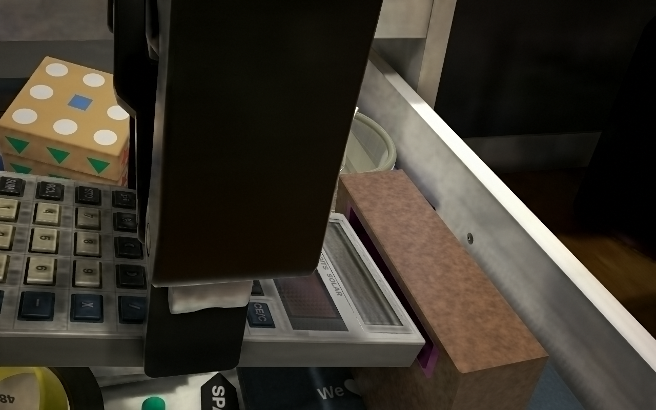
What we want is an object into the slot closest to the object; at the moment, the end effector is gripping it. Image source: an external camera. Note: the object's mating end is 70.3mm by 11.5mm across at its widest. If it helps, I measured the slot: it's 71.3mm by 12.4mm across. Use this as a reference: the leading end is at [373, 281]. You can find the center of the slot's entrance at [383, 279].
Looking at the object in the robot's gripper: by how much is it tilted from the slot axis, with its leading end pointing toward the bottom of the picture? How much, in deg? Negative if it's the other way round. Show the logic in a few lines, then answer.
Leading end at [373, 281]
50 mm back along its center line: [230, 271]
If it were straight, that would be at [224, 303]
The difference has a component of 30.2 px toward the top of the picture
At about 3.3 px/mm, that's 30.2 / 3.3 = 9.2 mm
Its rear end leans asin(9.2 / 50) = 11° that way, so its leading end points toward the bottom of the picture
So: 11
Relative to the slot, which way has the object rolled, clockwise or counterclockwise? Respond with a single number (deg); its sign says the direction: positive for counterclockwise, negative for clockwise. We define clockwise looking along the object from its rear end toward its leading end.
3
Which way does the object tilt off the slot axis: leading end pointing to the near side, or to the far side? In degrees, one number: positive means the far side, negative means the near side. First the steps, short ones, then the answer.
If it were straight, the object would be seen about 69° from end-on
It's seen about 59° from end-on
Its rear end leans 69 - 59 = 10° to the near side, so its leading end points to the far side
So: 10
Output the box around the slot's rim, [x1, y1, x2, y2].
[347, 206, 433, 373]
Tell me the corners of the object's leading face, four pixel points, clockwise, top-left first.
[343, 213], [426, 341], [412, 369], [334, 237]
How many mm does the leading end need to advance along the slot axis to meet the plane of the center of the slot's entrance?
3.7 mm
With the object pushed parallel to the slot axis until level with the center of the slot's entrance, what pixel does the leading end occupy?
[383, 280]
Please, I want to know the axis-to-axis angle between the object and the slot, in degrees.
15 deg
